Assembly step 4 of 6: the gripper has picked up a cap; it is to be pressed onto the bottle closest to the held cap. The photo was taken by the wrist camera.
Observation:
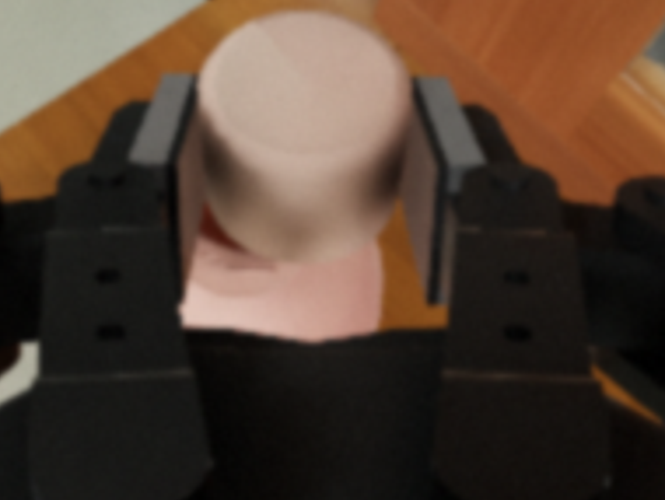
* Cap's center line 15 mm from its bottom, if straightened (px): (314, 143)
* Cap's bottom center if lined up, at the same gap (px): (252, 162)
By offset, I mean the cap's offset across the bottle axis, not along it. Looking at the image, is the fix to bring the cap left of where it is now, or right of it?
The fix is to bring it left.
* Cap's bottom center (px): (302, 180)
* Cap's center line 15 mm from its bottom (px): (304, 129)
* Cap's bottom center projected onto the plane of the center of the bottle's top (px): (294, 202)
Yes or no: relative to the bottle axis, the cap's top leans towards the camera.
No
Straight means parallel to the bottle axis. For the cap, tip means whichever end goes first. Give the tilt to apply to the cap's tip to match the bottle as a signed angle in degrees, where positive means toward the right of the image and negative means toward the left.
-8°
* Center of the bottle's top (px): (247, 185)
